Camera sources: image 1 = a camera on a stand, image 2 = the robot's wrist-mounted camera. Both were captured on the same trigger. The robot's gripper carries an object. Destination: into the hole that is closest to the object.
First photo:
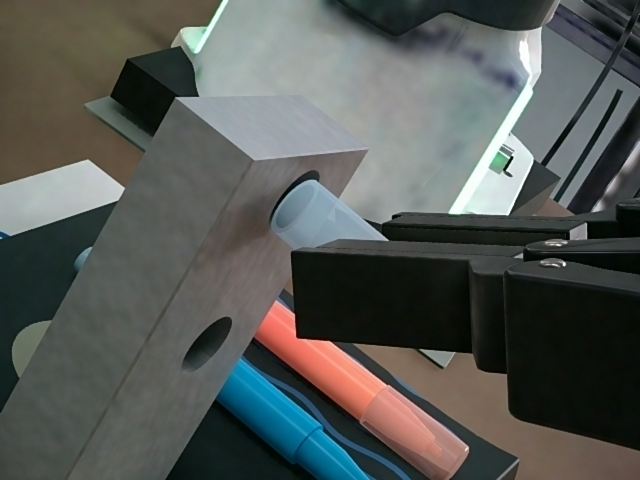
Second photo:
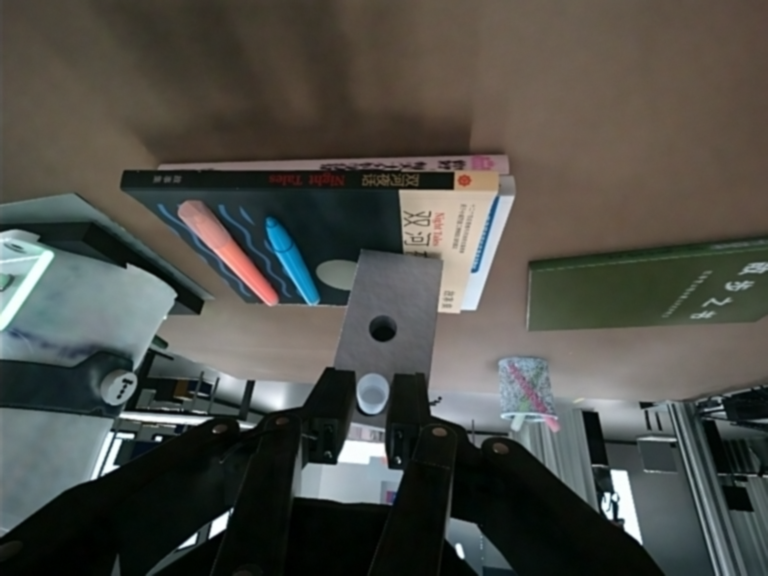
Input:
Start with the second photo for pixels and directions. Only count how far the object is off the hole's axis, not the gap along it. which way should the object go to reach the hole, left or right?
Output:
left
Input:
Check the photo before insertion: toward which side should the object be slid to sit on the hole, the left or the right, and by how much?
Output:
The left, 1.8 mm
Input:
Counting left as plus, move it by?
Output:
1.8 mm
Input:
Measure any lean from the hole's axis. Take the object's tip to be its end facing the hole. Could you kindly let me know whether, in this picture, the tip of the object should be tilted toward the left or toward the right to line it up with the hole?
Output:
The tip should be tilted toward the right.
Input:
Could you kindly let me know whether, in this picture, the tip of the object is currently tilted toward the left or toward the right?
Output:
The tip is tilted toward the left.
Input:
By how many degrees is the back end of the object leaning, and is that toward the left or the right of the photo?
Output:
4°, toward the right.
